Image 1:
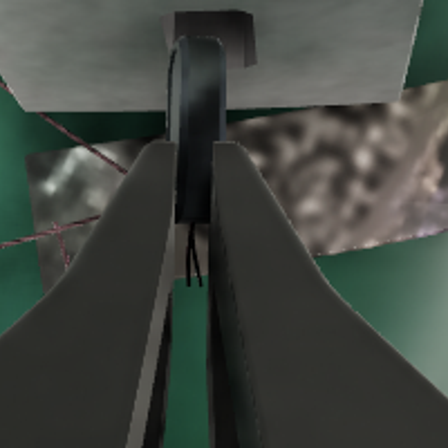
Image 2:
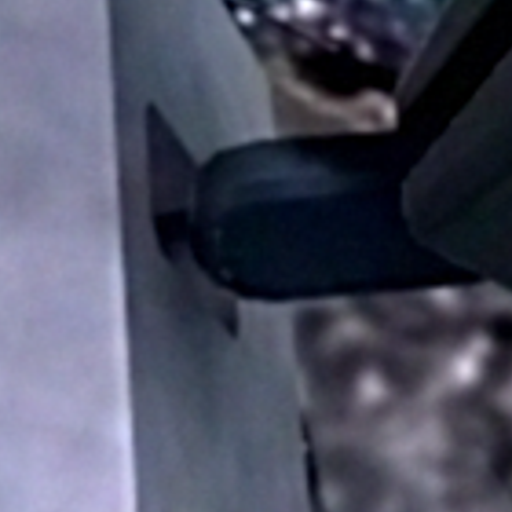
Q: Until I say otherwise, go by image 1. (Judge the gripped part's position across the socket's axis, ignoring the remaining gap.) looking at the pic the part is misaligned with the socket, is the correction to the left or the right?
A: to the right
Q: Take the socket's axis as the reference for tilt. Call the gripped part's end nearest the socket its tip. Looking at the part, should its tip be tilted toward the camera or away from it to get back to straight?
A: away
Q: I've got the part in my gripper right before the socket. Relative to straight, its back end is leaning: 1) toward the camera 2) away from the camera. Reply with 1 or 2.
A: 2
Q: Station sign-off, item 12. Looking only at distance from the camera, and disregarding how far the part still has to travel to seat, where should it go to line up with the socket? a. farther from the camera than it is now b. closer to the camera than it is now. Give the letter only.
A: a
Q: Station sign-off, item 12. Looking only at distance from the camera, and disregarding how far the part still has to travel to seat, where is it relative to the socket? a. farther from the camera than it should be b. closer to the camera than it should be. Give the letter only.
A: b
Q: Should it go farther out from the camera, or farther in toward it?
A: Farther out from the camera, 2.0 mm.
